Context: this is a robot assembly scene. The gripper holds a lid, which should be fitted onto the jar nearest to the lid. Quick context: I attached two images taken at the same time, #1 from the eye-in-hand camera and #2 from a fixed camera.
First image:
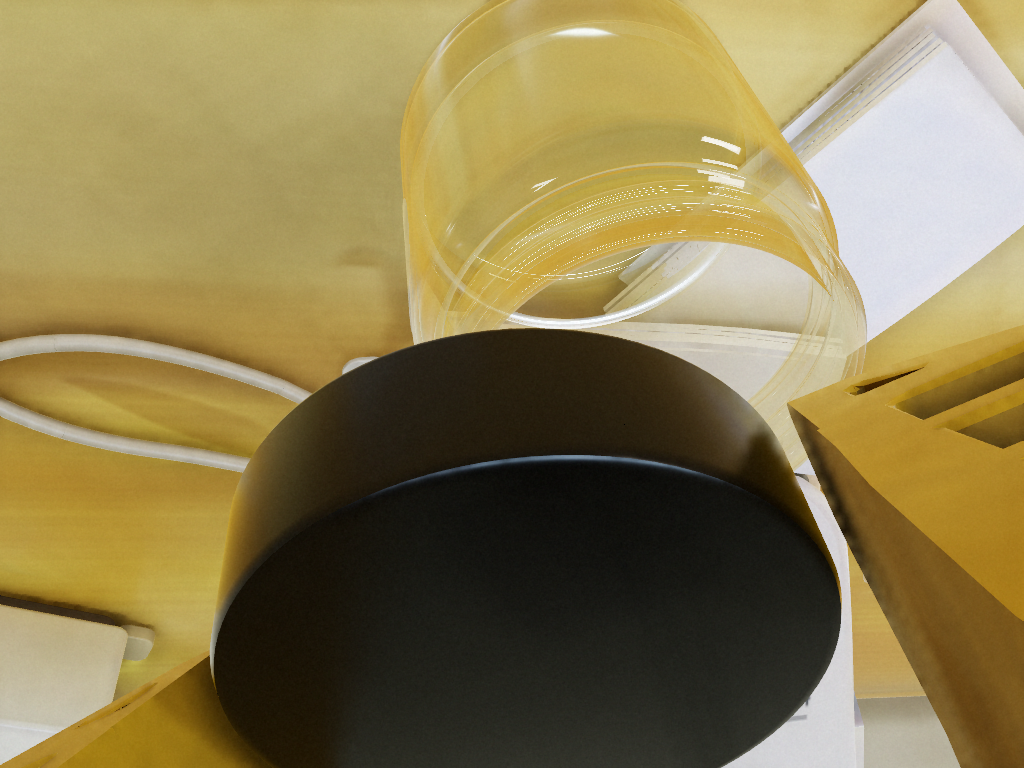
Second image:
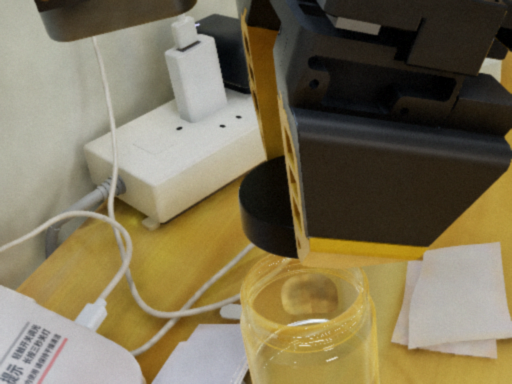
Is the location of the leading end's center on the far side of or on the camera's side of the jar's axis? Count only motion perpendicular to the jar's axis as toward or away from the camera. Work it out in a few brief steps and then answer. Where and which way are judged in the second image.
The second image: leading end at [311, 218], jar at [303, 284]
The first image: leading end at [517, 544], jar at [656, 404]
Let g be the gap along the axis, d the offset away from the second image's camera, and s the offset to the right in the second image
s ≈ 5.6 mm
In the second image it looks 22.9 mm out along the axis: 0.74 g + 0.67 d - 0.01 s = 22.9
In the first image it looks -15.5 mm across the axis (right is positive): -1.0 d + 0.03 s = -15.5
Solving: g = 16.8 mm, d = 15.7 mm
So: Far side
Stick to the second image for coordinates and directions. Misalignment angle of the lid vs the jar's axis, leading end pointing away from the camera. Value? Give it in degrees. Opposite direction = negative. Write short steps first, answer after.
Leading end at [311, 218]
10 mm back along its center line: [309, 195]
If it were straight, that would be at [308, 195]
The difference has a component of 0.0 px away from the camera
At about 1.63 px/mm, that's 0.0 / 1.63 = 0.0 mm
Its rear end leans asin(0.0 / 10) = 0° that way
So: 0
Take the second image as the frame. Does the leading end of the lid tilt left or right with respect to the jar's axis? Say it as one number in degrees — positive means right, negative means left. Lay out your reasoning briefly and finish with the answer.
Leading end at [311, 218]
10 mm back along its center line: [309, 195]
If it were straight, that would be at [308, 195]
The difference has a component of 1.4 px right
At about 2.87 px/mm, that's 1.4 / 2.87 = 0.5 mm
Its rear end leans asin(0.5 / 10) = 3° that way, so its leading end points left
So: -3
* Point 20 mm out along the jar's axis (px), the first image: [708, 560]
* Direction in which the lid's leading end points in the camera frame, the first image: [-0.10, -0.65, 0.76]
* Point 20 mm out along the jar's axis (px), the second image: [297, 240]
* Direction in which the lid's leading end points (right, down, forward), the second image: [0.09, 0.83, 0.56]
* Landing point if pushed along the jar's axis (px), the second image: [315, 254]
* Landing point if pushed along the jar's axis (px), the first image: [496, 411]
